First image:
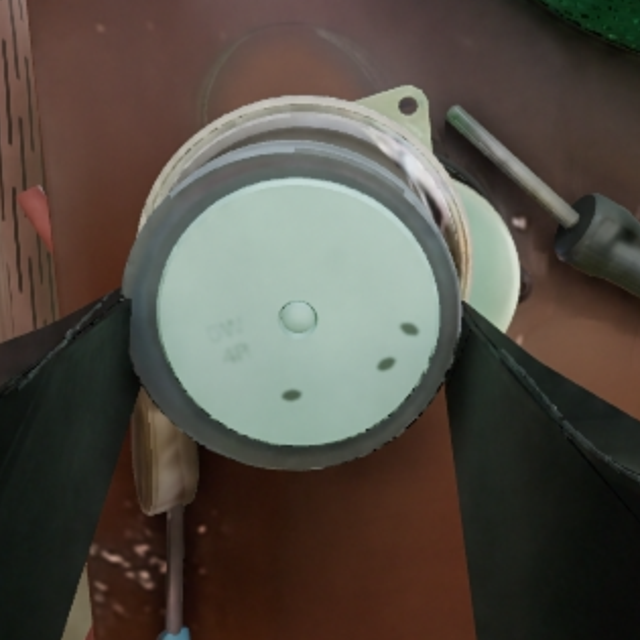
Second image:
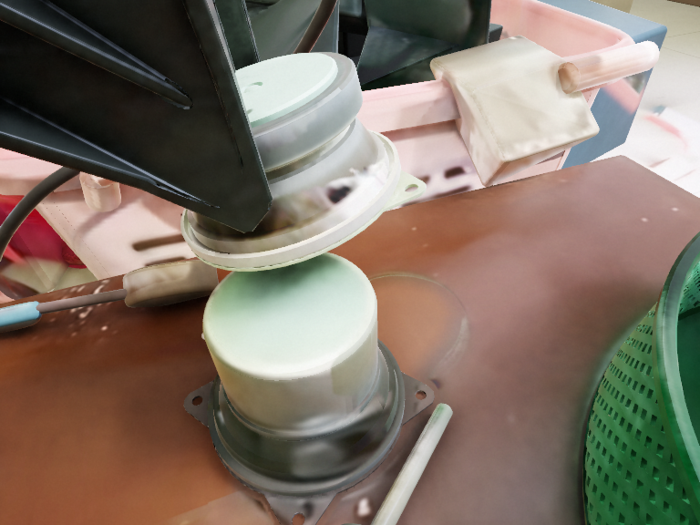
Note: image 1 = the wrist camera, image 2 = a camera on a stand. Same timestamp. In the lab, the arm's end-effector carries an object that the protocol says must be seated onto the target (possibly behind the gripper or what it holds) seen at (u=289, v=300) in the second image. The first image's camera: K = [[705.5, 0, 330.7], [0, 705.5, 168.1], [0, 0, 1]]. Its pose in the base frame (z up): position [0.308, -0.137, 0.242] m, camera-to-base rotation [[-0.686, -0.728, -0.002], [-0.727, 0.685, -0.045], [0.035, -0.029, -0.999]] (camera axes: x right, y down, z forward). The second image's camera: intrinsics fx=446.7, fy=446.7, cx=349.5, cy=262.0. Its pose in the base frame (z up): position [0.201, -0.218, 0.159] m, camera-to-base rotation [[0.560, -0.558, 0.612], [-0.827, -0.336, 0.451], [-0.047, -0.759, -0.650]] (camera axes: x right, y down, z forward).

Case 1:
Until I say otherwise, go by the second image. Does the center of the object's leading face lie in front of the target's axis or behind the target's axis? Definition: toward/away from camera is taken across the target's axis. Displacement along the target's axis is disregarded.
behind

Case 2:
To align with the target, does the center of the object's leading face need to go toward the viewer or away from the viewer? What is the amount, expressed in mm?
29.1 mm toward

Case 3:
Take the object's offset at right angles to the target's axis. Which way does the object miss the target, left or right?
right

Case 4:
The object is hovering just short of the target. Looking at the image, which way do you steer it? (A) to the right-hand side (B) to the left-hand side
B

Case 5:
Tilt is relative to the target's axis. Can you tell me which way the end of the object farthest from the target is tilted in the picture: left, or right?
Left

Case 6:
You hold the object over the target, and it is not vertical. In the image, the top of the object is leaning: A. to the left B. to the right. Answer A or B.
A

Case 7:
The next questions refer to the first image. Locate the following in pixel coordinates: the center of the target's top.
[416, 279]

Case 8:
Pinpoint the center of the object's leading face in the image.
[305, 259]

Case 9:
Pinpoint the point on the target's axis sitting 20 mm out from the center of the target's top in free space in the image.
[430, 290]

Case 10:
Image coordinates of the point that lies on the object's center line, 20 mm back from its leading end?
[300, 290]

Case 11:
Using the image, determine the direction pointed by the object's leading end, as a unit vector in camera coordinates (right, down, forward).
[0.01, -0.18, 0.98]

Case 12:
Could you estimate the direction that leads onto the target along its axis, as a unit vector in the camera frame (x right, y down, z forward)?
[-0.03, 0.03, 1.00]

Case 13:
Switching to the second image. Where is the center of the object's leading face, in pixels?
[292, 194]

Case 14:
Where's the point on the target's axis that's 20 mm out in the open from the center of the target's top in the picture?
[280, 251]

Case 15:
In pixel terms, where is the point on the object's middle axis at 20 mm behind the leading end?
[270, 142]

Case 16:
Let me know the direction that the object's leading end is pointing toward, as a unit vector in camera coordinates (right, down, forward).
[0.26, 0.73, 0.63]

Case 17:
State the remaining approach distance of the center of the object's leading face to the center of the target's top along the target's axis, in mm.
20.7 mm

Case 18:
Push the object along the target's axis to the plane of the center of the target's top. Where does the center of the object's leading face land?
[299, 242]

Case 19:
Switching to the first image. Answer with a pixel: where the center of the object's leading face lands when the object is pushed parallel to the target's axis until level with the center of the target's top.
[305, 251]

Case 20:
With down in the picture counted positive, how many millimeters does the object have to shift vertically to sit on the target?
7.3 mm

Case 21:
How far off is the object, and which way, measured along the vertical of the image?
7.3 mm toward the top
